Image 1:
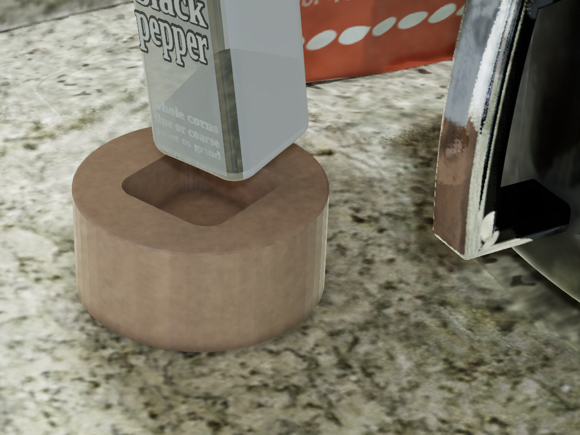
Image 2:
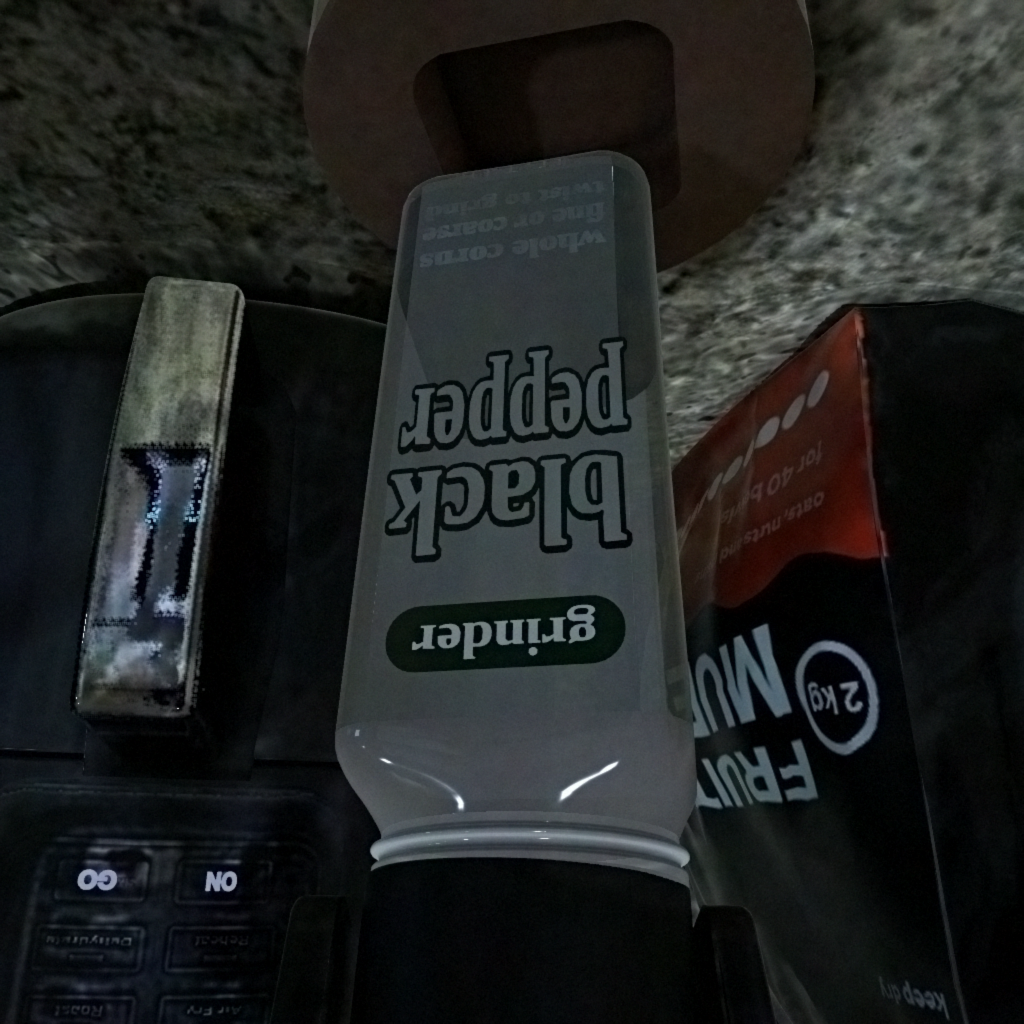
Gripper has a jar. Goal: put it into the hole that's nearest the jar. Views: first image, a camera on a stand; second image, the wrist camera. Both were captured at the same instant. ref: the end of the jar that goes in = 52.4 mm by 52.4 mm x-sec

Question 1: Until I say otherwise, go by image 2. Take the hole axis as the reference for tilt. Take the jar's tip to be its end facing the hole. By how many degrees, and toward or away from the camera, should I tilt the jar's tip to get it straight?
9 degrees, toward the camera.
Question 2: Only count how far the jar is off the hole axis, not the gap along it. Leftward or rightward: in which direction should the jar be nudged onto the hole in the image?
Rightward
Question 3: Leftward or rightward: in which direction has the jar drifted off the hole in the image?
Leftward
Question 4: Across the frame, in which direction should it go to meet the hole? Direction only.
right
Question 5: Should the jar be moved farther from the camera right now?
No
